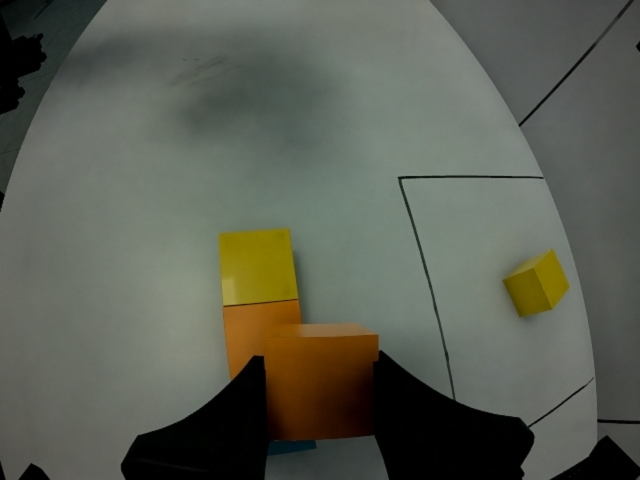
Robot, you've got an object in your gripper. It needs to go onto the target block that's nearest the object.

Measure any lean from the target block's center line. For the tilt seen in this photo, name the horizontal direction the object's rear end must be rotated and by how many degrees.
Right, 6°

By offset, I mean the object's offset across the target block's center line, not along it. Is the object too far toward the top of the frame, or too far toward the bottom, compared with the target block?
Too far toward the bottom

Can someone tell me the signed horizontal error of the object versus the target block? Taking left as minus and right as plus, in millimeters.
+23.5 mm

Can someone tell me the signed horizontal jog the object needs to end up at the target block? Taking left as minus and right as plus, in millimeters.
-23.5 mm

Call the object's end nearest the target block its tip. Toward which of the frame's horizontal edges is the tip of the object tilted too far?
Toward the top edge

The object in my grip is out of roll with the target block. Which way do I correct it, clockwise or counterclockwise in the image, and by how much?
Counterclockwise, by 7°.
